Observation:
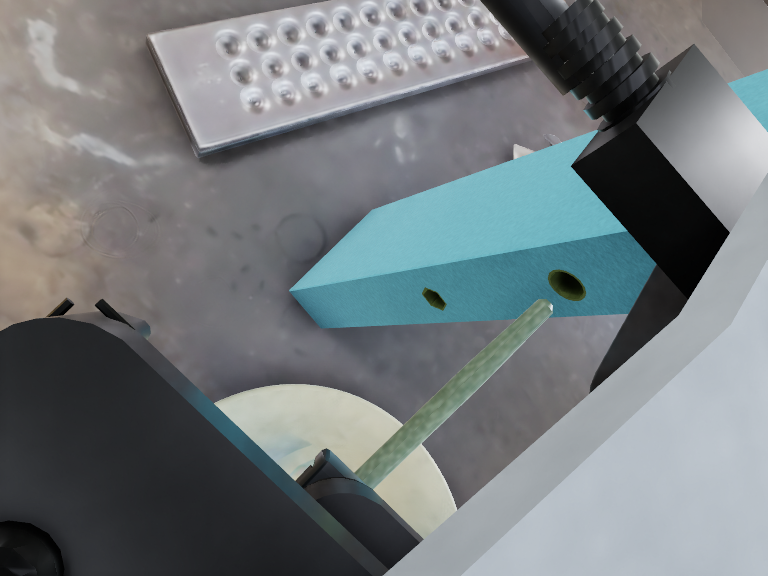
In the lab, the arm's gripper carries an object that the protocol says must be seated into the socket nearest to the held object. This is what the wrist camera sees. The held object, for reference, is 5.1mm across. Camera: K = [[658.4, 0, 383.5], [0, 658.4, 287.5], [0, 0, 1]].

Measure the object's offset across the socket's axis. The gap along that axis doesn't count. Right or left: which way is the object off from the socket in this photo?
It's off to the left.

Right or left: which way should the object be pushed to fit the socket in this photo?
It should be pushed to the right.

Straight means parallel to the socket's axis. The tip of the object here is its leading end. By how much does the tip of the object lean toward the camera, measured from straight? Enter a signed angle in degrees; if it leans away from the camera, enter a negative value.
25°

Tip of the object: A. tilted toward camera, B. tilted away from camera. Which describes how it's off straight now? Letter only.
A

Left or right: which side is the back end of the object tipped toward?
Left

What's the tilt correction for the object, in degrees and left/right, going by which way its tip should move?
8° left

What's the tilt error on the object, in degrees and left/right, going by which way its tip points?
8° right
